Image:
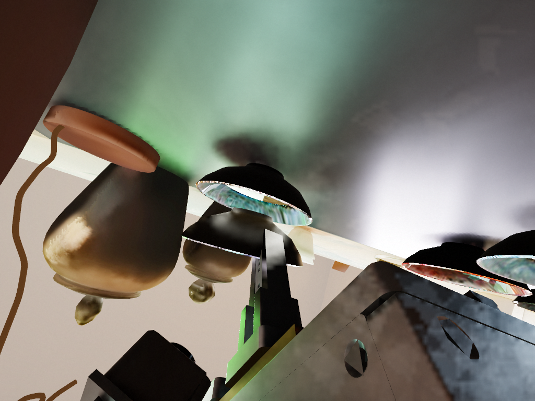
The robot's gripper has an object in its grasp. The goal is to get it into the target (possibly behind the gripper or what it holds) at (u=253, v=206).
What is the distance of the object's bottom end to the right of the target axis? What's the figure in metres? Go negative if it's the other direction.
0.0008
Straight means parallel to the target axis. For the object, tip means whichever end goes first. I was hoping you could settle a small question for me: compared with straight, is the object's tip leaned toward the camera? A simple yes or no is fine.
Yes
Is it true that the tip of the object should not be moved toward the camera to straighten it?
Yes
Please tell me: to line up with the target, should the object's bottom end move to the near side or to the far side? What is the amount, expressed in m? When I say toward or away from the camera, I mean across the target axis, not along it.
Hard to tell from this view: probably between 0.0090 m to the near side and 0.0070 m to the far side. A closer look or another angle would help.
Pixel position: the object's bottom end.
(252, 213)
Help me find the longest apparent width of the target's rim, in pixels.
116
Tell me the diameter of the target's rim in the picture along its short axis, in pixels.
23
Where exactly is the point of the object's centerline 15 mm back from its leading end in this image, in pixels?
(247, 233)
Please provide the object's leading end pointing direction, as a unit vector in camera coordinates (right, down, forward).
[0.25, -0.95, 0.17]
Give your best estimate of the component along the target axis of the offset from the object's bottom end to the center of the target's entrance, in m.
0.0048
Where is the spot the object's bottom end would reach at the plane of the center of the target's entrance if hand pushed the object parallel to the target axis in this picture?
(254, 206)
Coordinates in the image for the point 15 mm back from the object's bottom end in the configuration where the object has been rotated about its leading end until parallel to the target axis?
(246, 233)
